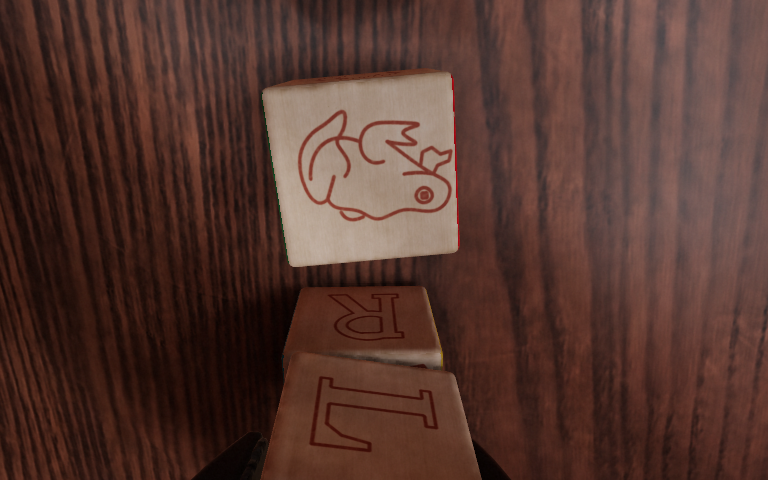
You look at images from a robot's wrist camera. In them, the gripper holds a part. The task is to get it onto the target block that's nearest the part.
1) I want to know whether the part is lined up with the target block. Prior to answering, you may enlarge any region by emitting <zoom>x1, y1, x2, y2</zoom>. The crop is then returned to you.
<zoom>170, 130, 520, 480</zoom>
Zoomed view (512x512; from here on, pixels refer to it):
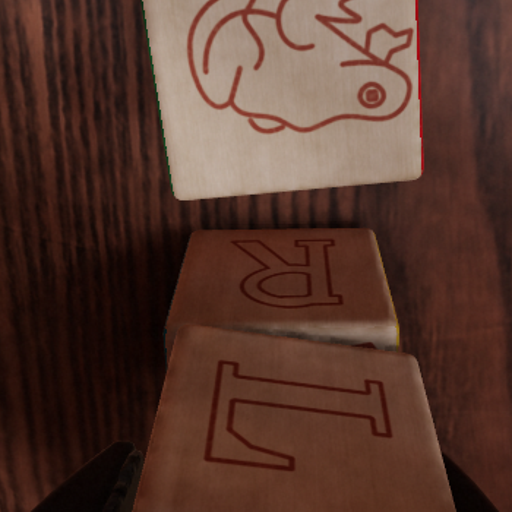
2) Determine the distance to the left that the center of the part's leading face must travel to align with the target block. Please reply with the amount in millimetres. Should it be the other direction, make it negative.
-0.2
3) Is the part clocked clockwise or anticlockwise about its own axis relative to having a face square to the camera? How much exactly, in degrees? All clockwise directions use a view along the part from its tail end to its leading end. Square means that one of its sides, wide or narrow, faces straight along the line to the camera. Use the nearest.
8 deg clockwise
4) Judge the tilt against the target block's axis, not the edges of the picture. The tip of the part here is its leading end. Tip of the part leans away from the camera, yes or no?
No
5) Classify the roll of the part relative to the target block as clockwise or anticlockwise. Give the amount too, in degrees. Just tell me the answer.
10 deg clockwise
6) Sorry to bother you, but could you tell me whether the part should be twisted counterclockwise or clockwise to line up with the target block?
Counterclockwise
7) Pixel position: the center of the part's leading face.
(281, 429)
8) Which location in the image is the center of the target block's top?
(282, 426)
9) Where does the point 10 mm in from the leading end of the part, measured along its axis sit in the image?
(279, 489)
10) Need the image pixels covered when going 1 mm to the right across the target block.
7.7
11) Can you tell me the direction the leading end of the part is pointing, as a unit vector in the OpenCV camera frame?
[-0.03, -0.36, 0.93]
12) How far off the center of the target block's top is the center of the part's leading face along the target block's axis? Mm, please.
0.4 mm
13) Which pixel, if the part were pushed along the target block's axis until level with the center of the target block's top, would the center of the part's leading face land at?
(281, 427)
